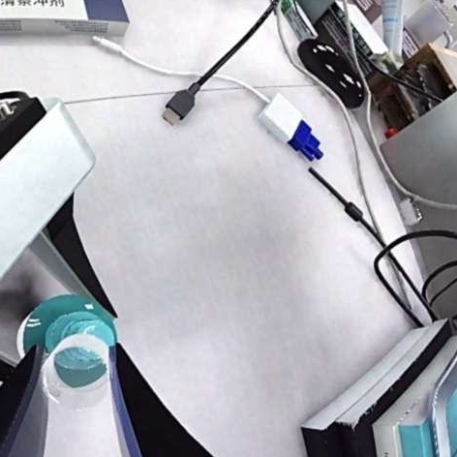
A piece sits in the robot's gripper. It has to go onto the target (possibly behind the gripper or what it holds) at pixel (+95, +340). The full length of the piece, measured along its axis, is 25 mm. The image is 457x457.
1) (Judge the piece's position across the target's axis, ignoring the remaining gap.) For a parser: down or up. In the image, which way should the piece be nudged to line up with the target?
up

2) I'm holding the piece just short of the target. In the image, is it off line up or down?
down

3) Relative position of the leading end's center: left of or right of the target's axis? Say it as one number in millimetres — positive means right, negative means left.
-6.0

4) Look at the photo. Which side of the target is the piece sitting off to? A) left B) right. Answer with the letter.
A

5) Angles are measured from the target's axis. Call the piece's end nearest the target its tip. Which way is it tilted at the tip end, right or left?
right

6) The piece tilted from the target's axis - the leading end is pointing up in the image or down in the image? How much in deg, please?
Up, 8°

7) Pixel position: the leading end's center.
(82,363)

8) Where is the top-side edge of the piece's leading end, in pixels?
(82,333)

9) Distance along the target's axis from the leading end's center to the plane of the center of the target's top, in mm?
Unclear from nearly end-on: probably 0 to 10 mm. A side view would settle it.

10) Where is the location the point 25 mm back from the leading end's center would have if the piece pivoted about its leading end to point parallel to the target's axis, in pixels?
(101,367)

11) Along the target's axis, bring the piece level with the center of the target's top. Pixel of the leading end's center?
(78,361)
